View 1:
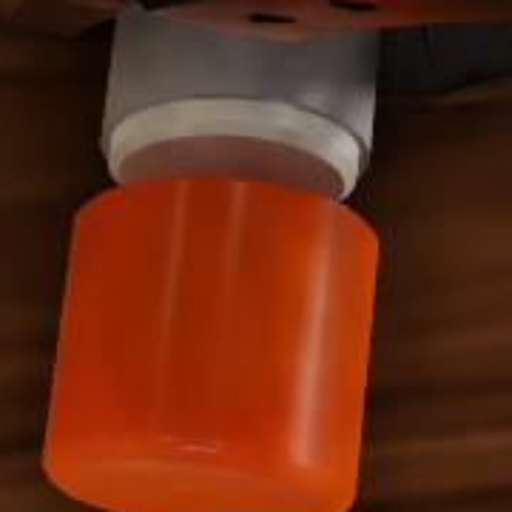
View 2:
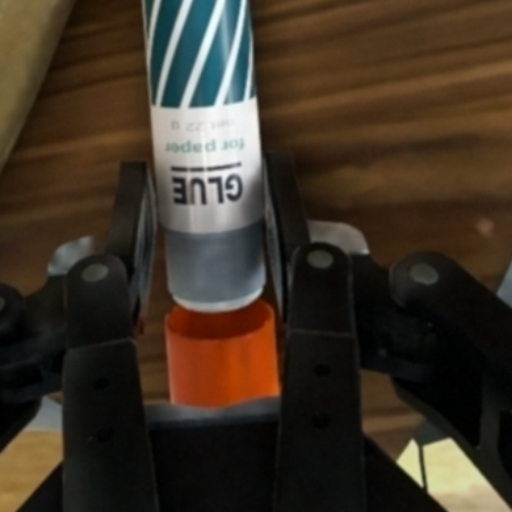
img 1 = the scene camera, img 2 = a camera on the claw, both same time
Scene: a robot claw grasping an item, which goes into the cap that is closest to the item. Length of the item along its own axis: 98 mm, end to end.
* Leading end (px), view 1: (228, 184)
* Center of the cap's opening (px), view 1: (222, 235)
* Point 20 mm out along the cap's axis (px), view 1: (243, 41)
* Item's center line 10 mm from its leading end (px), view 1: (238, 88)
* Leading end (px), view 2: (217, 294)
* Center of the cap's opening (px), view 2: (218, 315)
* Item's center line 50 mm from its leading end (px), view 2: (202, 95)
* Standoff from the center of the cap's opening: 5.1 mm
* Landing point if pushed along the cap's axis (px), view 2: (219, 315)
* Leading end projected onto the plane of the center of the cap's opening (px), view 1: (223, 235)
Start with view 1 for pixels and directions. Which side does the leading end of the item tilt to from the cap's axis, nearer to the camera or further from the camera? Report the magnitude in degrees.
Nearer, 1°
